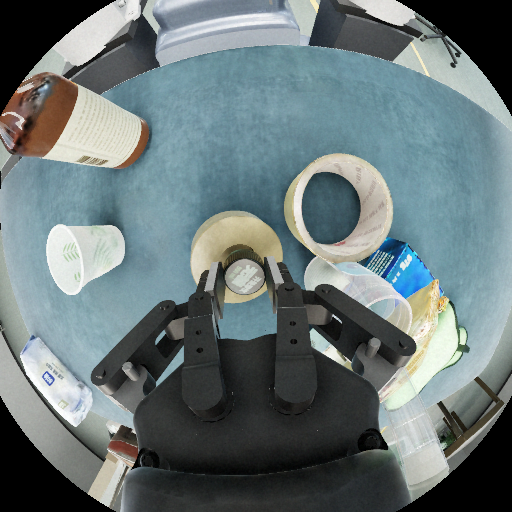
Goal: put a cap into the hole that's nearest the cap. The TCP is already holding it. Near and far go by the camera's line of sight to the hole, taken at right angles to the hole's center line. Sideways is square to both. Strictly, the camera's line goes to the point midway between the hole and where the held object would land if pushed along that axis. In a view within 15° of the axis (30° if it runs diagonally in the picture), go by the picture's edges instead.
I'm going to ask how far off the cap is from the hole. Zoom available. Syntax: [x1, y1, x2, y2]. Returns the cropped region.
[190, 220, 290, 320]
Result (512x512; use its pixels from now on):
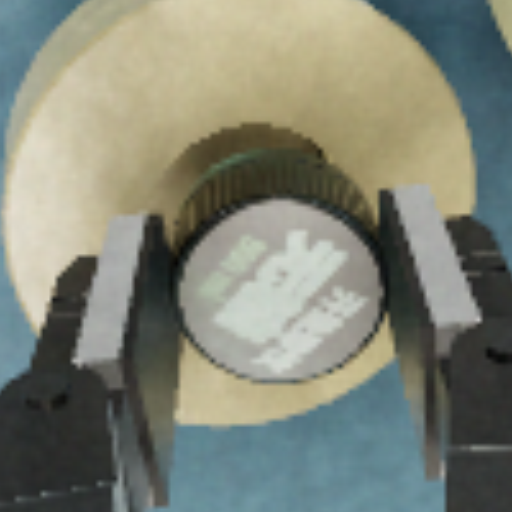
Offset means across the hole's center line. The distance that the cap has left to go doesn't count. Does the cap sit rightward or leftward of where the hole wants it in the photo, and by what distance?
Rightward, 2 mm
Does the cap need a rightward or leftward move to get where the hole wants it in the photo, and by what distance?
Leftward, 2 mm
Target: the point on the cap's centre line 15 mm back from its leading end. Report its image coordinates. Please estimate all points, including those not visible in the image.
(277, 293)
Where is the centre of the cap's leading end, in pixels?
(275, 242)
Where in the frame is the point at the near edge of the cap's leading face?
(230, 156)
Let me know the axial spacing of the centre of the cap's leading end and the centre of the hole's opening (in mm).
9 mm
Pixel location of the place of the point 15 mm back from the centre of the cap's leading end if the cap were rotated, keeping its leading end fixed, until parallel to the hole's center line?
(300, 287)
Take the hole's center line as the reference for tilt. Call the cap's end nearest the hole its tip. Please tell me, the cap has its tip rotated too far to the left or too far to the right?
Too far to the right.
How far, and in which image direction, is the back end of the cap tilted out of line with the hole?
12° to the left
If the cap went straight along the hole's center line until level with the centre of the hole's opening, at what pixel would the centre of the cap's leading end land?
(262, 219)
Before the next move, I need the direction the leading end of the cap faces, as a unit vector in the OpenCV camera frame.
[-0.08, -0.41, 0.91]
